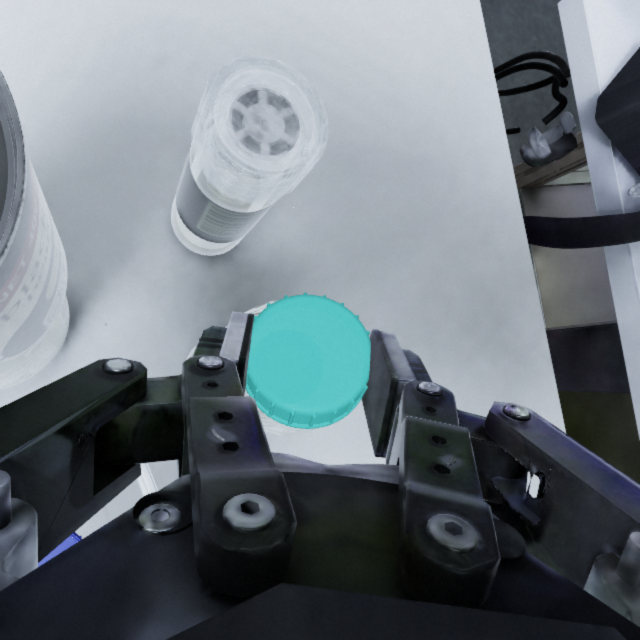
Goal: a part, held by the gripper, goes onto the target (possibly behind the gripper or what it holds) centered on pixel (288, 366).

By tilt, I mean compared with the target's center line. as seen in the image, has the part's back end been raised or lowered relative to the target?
it's been raised.
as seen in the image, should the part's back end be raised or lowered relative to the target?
it should be lowered.
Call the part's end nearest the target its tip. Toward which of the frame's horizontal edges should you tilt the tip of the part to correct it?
Toward the top edge
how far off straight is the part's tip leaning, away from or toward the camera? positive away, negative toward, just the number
+10°
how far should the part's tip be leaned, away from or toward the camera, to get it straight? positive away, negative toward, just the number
-10°
